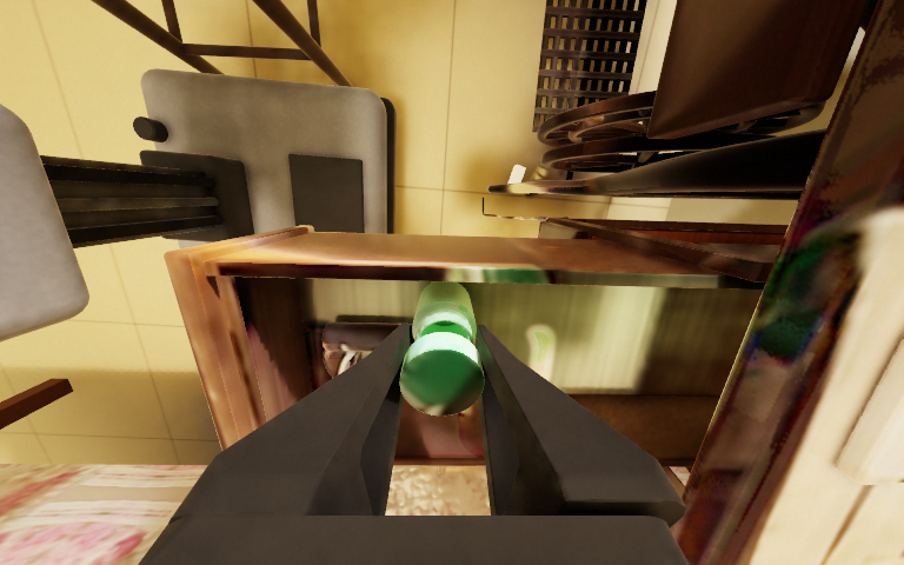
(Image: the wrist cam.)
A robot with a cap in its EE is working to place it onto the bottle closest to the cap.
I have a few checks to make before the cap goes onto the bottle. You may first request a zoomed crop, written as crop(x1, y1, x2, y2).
crop(370, 280, 510, 420)
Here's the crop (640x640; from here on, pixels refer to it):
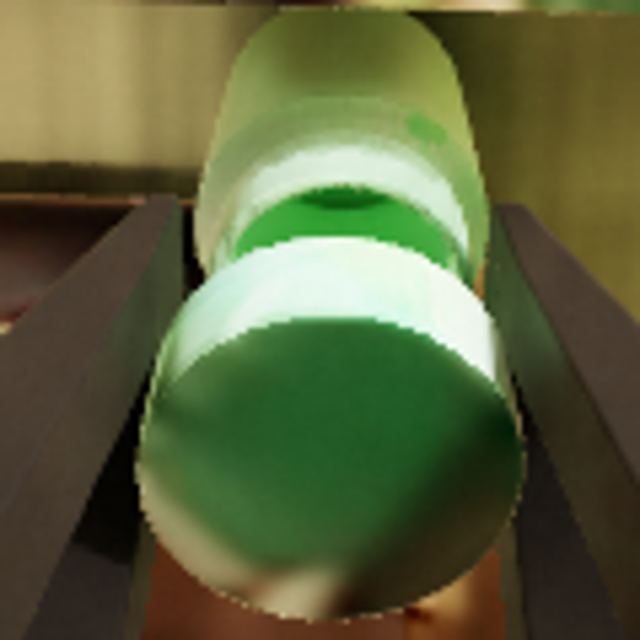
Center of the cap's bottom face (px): (332, 384)
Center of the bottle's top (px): (340, 299)
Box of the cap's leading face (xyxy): [157, 233, 507, 521]
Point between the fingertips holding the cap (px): (335, 248)
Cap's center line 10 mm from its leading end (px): (331, 469)
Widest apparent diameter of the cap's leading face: 350 px
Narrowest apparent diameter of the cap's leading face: 286 px
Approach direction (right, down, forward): [-0.02, -0.31, 0.95]
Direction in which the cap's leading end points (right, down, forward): [-0.03, -0.36, 0.93]
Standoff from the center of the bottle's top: 10 mm
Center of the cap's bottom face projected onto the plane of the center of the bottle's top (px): (334, 318)
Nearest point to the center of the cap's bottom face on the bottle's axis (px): (339, 364)

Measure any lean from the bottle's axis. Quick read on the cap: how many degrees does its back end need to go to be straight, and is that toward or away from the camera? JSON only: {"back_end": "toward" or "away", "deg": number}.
{"back_end": "toward", "deg": 3}

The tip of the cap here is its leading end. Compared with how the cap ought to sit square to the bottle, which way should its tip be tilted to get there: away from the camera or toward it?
Away from the camera

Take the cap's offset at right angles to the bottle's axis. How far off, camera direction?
2 mm too far from the camera.

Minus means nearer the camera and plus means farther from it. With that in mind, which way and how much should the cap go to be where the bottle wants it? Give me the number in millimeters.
-2 mm
